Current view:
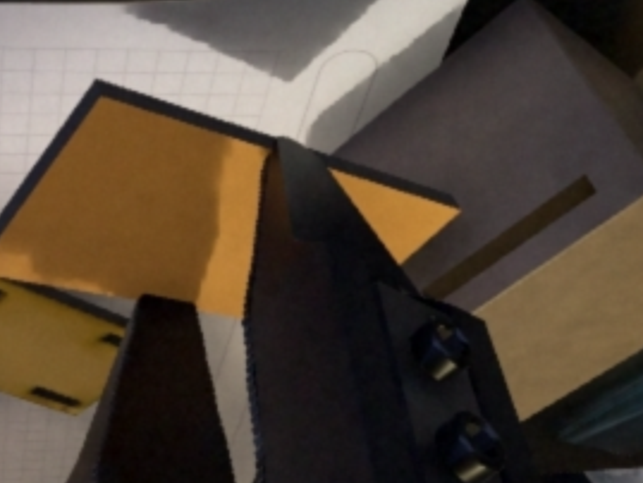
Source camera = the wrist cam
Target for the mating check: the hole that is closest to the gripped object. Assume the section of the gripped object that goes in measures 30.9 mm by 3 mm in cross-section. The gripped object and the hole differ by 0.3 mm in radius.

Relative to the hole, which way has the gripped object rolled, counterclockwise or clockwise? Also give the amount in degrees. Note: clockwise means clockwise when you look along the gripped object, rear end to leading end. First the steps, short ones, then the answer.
Across its leading end, its midline runs from (326, 325) to (456, 202)
Matched to the hole, that would run from (325, 322) to (458, 205)
So it's rolled about 2° counterclockwise
So: counterclockwise, 2°
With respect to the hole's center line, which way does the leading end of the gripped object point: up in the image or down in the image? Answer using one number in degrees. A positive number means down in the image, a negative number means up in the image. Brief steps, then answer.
Leading end at (388, 266)
50 mm back along its center line: (113, 198)
If it were straight, that would be at (137, 141)
The difference has a component of 61.2 px down in the image
At about 7.96 px/mm, that's 61.2 / 7.96 = 7.7 mm
Its rear end leans asin(7.7 / 50) = 9° that way, so its leading end points up in the image
So: -9
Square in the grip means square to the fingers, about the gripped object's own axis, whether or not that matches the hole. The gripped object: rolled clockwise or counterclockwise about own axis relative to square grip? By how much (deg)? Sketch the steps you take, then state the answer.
Across its leading end, its midline runs from (326, 325) to (456, 202)
Square in the fingers, that would run from (326, 324) to (457, 203)
So it's rolled about 1° counterclockwise
So: counterclockwise, 1°
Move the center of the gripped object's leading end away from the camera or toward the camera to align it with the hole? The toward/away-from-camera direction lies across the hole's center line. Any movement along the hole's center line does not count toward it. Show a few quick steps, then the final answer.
Leading end at (388, 266), hole at (504, 244)
Gap along the axis ≈ 12.1 mm
Pushed straight in, it lands at (437, 291)
Its miss has a component of 37.4 px away from the camera
Scale that way ≈ 5.4 px/mm
Offset = 37.4 / 5.4 = 6.9 mm
So: toward
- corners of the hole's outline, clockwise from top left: (420, 290), (585, 173), (597, 192), (428, 309)
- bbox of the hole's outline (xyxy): [420, 173, 597, 309]
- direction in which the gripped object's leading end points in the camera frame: [0.82, 0.27, 0.51]
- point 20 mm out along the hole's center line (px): (423, 197)
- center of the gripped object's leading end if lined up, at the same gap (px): (456, 216)
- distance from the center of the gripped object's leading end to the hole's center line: 13.2 mm
